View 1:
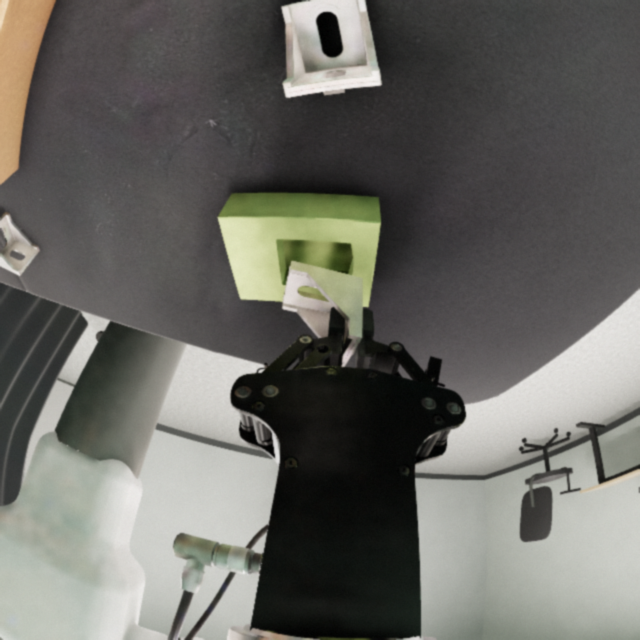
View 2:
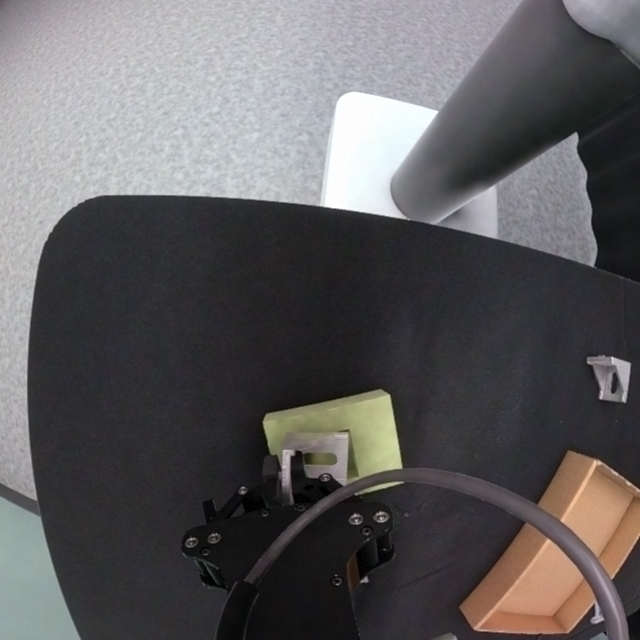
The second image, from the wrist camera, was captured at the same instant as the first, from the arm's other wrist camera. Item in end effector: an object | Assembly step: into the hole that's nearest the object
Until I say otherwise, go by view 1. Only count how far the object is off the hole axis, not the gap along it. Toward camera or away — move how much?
6.9 mm toward the camera.
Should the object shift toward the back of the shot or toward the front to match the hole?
Toward the front
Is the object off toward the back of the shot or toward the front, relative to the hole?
Toward the back
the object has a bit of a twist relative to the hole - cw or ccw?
cw
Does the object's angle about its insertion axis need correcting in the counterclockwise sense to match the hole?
Yes.
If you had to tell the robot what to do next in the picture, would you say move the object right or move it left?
I'd say move it left.
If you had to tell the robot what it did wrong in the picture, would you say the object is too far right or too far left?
I'd say it's too far right.
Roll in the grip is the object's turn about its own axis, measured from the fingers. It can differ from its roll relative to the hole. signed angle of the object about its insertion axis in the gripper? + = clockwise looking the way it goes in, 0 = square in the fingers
+12°
